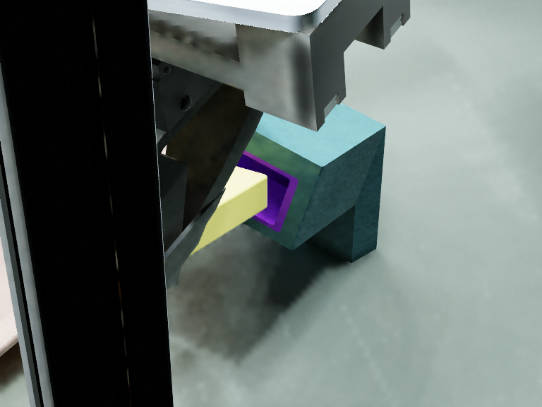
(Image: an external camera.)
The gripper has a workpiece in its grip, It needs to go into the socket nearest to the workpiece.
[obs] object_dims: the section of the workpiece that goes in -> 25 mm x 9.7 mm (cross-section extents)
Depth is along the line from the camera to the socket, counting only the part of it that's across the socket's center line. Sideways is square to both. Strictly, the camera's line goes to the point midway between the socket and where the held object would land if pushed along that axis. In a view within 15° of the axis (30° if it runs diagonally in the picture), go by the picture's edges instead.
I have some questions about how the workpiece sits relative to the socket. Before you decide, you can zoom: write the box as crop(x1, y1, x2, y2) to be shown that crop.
crop(150, 90, 350, 290)
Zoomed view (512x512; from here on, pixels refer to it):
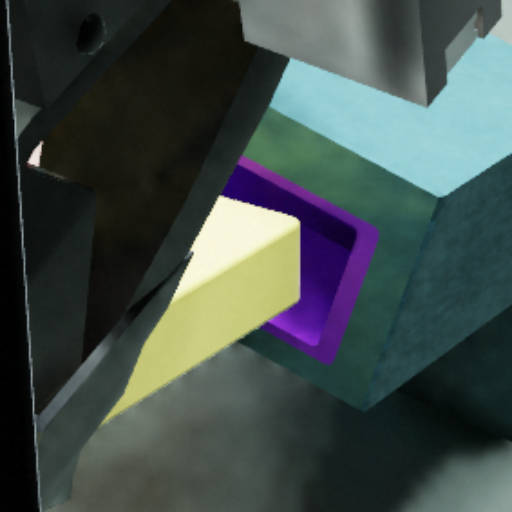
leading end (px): (210, 232)
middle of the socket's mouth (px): (220, 225)
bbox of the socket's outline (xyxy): [86, 102, 359, 348]
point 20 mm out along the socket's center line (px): (128, 279)
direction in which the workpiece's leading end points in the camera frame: [0.56, -0.35, 0.75]
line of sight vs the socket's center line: 34°
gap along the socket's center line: 2.5 mm
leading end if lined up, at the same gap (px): (209, 231)
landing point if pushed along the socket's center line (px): (221, 225)
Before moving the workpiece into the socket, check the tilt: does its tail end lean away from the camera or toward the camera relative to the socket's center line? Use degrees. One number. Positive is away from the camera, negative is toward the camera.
+8
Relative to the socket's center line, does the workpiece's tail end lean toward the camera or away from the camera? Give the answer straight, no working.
away
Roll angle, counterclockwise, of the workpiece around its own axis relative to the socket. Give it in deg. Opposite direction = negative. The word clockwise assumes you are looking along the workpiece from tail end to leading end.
+16
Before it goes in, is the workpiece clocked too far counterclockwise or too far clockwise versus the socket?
counterclockwise
